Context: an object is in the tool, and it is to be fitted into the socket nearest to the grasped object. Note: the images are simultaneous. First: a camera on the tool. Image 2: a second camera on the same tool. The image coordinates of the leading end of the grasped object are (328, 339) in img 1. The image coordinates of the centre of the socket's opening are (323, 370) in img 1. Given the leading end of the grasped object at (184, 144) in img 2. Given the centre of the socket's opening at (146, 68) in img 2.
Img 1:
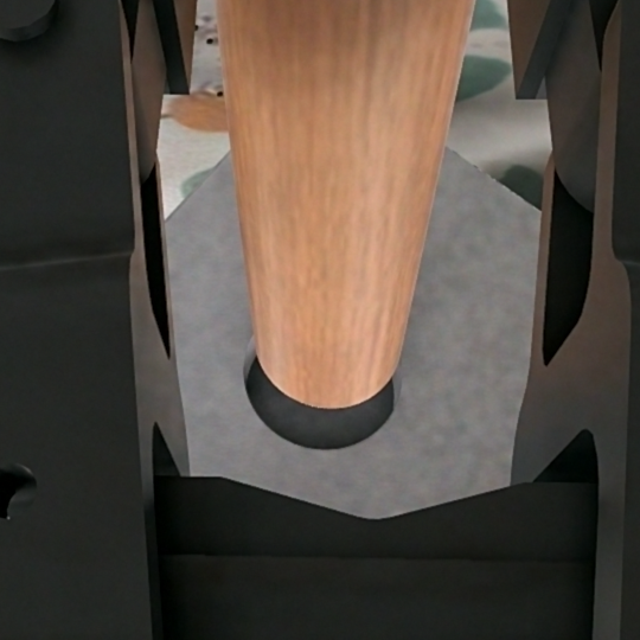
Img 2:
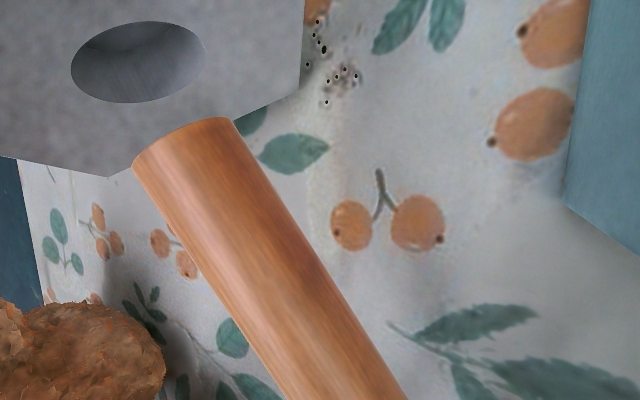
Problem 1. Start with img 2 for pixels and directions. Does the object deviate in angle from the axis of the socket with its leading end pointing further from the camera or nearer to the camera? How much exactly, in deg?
nearer, 3.7°

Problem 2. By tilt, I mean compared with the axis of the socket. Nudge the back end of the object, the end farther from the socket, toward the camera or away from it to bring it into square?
Toward the camera

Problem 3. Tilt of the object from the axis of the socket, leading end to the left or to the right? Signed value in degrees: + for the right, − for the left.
-6.1

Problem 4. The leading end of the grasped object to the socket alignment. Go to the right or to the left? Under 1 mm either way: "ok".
ok
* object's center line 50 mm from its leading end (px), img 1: (336, 189)
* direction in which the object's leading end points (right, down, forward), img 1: [0.00, 0.53, 0.85]
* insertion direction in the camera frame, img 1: [-0.02, 0.42, 0.91]
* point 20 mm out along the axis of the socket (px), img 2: (183, 140)
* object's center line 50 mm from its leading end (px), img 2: (292, 309)
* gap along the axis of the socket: 21.1 mm
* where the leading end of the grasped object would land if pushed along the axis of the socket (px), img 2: (145, 68)
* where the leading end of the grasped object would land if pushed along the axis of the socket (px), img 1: (323, 371)
